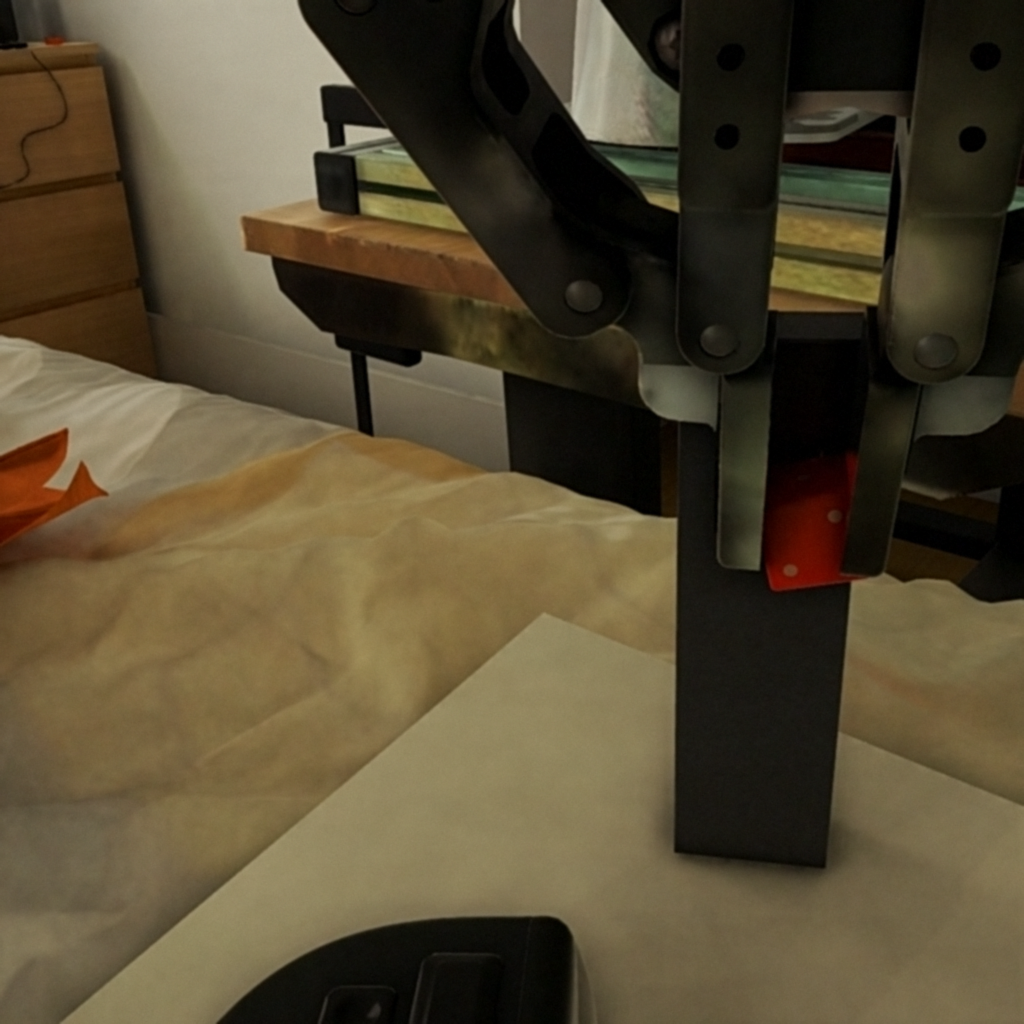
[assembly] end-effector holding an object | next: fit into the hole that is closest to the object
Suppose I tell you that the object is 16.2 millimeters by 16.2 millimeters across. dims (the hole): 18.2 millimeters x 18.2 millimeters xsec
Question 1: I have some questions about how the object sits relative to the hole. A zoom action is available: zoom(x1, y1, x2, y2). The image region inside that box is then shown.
zoom(634, 330, 1024, 720)
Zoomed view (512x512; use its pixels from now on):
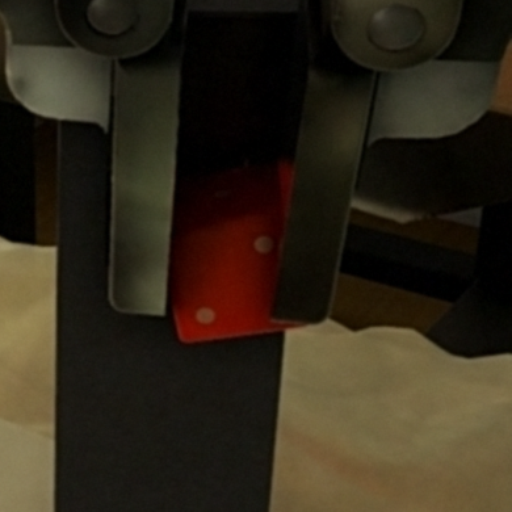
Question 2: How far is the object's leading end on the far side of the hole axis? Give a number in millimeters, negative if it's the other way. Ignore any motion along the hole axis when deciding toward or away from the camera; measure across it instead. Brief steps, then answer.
Leading end at (234, 223), hole at (174, 211)
Gap along the axis ≈ 4.2 mm
Pushed straight in, it lands at (233, 209)
Its miss has a component of 1.4 px towards the camera
Scale that way ≈ 6.78 px/mm
Offset = 1.4 / 6.78 = 0.2 mm
=> -0.2
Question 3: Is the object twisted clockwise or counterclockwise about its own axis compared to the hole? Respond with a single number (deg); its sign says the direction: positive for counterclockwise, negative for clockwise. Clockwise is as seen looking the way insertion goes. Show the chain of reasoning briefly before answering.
Across its leading end, its midline runs from (172, 232) to (298, 213)
Matched to the hole, that would run from (171, 220) to (298, 226)
So it's rolled about 13° counterclockwise
=> +13
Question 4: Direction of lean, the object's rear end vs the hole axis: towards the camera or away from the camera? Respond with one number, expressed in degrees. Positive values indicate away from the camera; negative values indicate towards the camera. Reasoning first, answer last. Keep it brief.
If it were straight, the object would be seen about 26° from end-on
It's seen about 26° from end-on
Its rear end leans 26 - 26 = 0°
=> 0
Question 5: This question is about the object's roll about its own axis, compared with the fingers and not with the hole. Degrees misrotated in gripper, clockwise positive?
-15°
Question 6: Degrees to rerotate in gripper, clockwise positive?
+15°
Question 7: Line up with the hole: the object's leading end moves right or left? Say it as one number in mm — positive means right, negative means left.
-7.7
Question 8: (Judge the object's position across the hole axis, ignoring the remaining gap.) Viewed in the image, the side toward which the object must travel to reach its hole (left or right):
Left
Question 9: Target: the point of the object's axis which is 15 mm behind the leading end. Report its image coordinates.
(234, 276)
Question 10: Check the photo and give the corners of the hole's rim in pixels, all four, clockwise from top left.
(107, 146), (249, 150), (240, 274), (103, 268)
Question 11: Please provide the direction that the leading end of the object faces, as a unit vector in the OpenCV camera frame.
[0.23, -0.44, 0.87]
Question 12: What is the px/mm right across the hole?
7.7
